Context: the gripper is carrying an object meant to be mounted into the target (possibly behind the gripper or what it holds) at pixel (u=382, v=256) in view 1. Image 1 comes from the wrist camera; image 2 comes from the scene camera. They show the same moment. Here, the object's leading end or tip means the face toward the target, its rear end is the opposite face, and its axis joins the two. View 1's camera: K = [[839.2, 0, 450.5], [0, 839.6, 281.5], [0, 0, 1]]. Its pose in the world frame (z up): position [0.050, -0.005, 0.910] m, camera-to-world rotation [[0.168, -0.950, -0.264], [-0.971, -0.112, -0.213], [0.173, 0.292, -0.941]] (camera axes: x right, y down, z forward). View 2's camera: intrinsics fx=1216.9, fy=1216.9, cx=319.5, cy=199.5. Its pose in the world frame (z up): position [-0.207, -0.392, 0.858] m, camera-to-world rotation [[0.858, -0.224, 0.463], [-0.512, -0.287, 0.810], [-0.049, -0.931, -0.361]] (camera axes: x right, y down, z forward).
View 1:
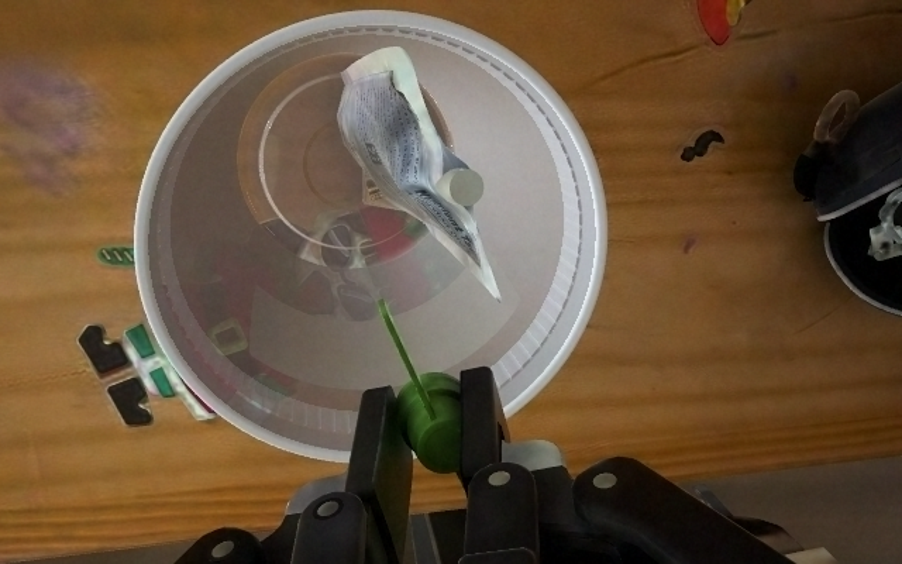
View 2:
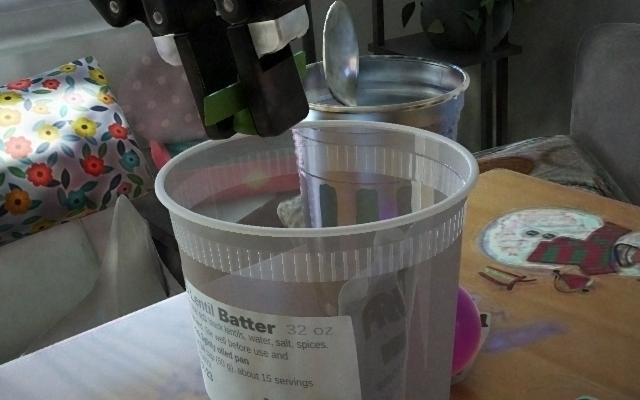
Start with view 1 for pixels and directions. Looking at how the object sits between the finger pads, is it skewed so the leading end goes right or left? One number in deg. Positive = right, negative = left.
-12

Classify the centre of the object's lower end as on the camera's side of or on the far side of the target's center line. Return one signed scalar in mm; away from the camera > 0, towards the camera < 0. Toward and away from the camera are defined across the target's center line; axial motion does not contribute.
31

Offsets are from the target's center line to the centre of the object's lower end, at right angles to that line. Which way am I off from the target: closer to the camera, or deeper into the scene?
Deeper into the scene.
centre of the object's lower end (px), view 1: [432, 407]
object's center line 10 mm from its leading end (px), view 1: [439, 426]
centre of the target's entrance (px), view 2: [316, 169]
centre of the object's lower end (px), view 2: [260, 127]
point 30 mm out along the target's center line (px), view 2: [311, 89]
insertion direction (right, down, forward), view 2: [0.05, 0.93, 0.36]
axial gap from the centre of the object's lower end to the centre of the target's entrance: 25 mm
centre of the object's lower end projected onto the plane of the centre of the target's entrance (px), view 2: [265, 197]
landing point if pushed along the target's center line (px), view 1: [418, 366]

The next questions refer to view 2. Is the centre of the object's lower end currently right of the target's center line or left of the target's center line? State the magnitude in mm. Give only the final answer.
18 mm left

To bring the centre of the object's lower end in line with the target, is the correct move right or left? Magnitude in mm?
18 mm right
